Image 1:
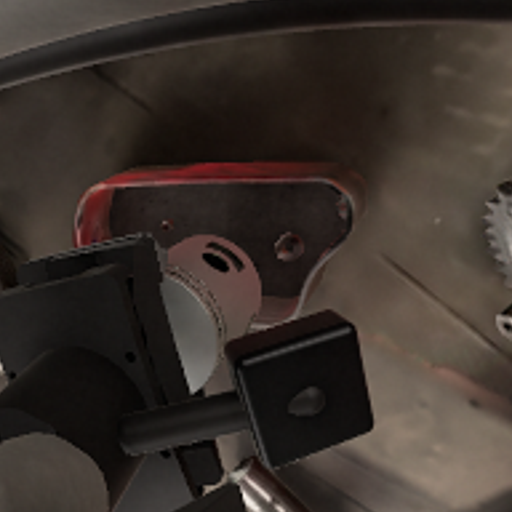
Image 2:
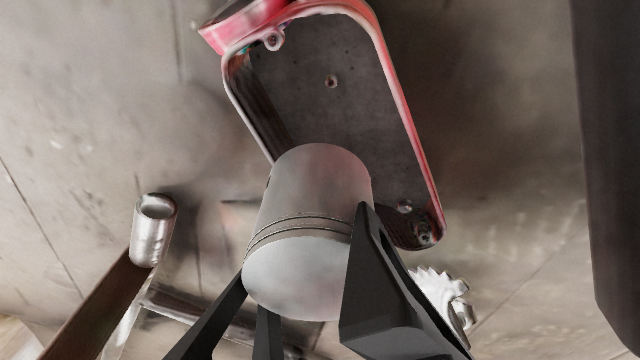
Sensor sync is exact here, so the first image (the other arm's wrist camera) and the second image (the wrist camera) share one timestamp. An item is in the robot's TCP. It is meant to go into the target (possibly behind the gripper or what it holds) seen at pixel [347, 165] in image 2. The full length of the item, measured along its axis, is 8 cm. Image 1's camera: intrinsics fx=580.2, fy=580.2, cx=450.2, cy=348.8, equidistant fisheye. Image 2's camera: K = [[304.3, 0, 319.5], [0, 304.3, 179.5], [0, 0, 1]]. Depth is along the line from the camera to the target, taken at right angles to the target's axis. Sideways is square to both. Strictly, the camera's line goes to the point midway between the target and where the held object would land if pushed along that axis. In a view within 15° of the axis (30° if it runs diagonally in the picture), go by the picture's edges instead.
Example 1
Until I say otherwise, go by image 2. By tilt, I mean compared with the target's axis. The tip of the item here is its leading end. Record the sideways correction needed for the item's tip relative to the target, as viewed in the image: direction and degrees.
Right, 3°
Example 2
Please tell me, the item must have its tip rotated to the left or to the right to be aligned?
To the right.
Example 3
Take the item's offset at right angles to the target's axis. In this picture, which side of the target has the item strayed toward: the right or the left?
It has strayed toward the left.
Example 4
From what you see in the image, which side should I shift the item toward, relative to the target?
The right
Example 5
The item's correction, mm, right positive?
16.5 mm
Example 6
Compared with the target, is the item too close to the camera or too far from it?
Too far
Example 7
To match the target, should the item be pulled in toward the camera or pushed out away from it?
Pulled in
